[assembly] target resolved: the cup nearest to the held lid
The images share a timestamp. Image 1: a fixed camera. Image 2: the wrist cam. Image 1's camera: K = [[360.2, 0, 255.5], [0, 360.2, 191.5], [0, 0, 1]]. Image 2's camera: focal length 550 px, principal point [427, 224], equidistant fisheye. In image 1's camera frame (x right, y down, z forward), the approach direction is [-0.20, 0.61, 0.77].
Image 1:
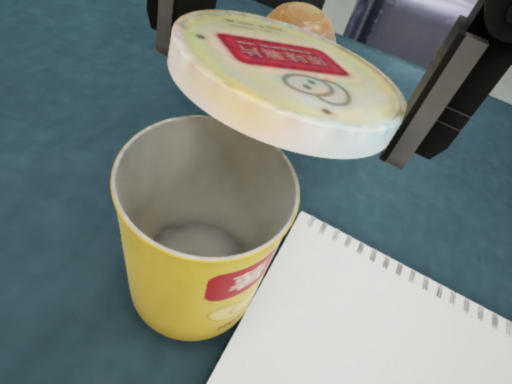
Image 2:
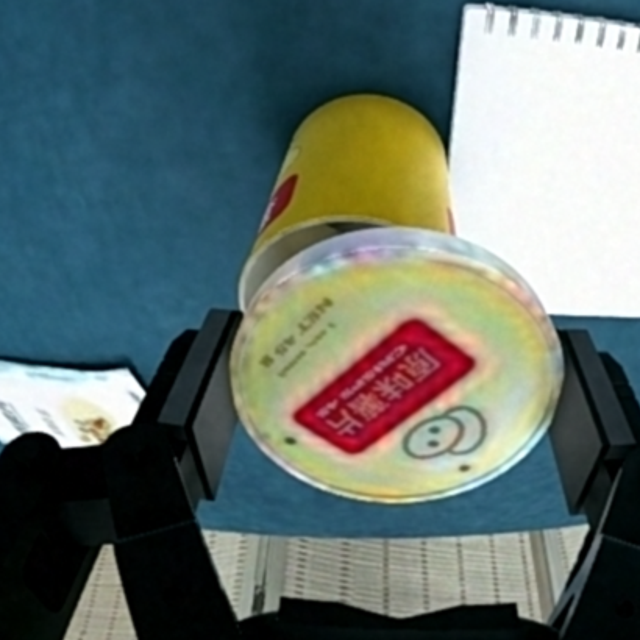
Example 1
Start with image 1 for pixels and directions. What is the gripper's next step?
Tilt the held lid's back end 4° left and 11° closer to the camera, pivoting on its leading end. Shift the held lid 17 mm left and 12 mm closer to the camera. Then guide it straight on.
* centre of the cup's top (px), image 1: [210, 177]
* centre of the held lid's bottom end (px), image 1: [284, 86]
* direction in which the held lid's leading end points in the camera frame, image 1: [-0.29, 0.72, 0.63]
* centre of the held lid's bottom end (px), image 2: [396, 373]
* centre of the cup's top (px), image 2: [352, 313]
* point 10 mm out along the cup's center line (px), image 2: [350, 338]
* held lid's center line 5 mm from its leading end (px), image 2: [397, 388]
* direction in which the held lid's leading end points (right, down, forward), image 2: [-0.06, -0.40, 0.92]
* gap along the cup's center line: 36 mm
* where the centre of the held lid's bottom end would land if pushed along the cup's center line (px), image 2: [396, 270]
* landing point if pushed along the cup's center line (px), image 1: [260, 164]
